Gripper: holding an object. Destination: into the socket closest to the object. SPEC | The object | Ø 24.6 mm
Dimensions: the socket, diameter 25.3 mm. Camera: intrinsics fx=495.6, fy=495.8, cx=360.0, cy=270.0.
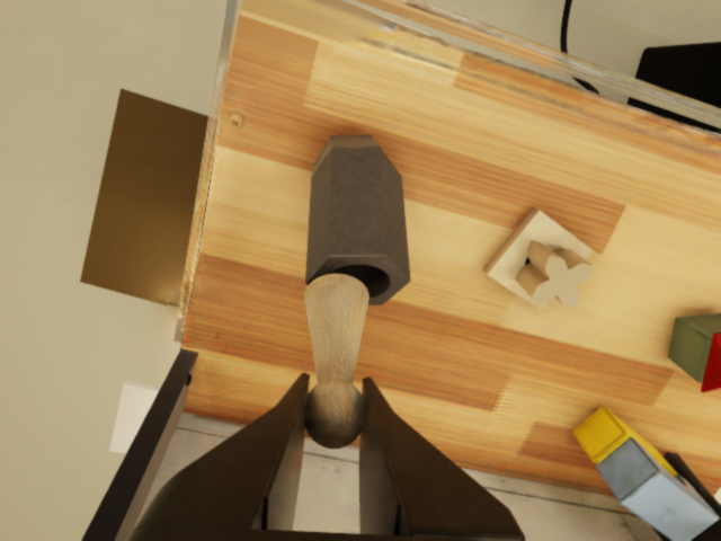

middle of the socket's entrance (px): (358, 282)
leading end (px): (336, 296)
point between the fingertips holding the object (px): (337, 393)
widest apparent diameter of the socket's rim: 65 px
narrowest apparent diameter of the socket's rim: 35 px
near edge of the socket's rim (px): (358, 264)
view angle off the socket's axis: 57°
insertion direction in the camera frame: [-0.01, -0.83, 0.56]
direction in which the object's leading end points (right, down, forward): [-0.02, -0.67, 0.74]
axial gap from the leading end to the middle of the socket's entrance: 6.4 mm
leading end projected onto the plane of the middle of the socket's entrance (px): (337, 282)
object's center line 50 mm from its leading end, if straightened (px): (334, 427)

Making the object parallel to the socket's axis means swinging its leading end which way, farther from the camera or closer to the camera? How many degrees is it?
closer, 14°

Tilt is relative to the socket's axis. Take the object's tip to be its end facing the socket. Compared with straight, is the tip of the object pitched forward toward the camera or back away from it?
The tip is pitched back away from the camera.
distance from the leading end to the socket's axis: 8.2 mm
